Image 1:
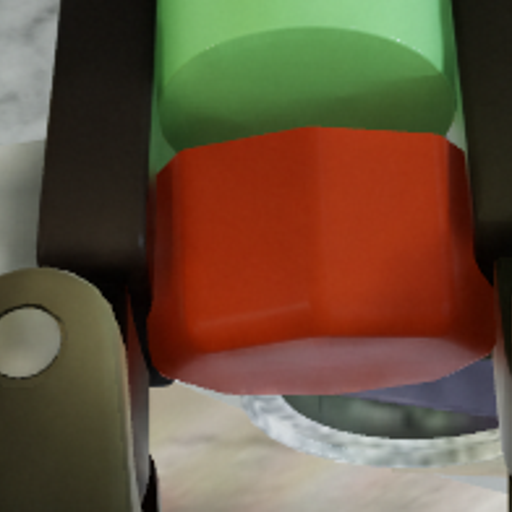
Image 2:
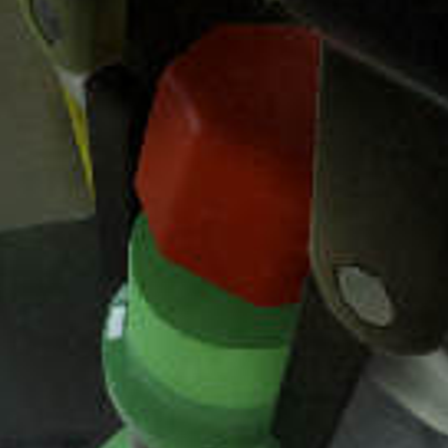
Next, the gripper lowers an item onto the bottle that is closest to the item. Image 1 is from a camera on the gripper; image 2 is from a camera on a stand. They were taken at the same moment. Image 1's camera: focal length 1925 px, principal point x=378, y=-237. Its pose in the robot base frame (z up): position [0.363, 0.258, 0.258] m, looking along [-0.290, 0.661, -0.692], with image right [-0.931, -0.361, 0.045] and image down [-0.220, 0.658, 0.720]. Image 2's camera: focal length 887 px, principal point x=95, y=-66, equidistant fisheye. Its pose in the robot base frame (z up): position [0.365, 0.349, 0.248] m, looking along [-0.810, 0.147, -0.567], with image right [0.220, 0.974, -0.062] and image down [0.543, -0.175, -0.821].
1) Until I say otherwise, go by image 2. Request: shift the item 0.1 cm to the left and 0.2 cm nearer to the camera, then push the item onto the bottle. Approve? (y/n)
No. Swing the item's back end 9.8 degrees to the left and 12.5 degrees nearer to the camera, pivoting on its leading end. Then make that move, and guide it straight on.
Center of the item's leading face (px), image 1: x=315, y=176
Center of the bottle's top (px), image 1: x=306, y=114
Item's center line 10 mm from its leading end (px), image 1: x=323, y=316
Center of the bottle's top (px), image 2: x=245, y=249
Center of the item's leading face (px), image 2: x=265, y=209
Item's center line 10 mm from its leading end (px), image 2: x=294, y=122
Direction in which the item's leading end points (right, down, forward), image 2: [-0.15, 0.90, 0.41]
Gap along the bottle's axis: 0.4 cm
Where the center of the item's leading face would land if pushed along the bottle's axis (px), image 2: x=262, y=232
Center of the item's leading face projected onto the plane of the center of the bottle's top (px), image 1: x=314, y=133

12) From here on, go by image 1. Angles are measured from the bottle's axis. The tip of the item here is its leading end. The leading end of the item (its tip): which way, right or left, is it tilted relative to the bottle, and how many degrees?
Left, 1.6°

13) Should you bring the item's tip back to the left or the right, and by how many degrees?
The right, 1.6°
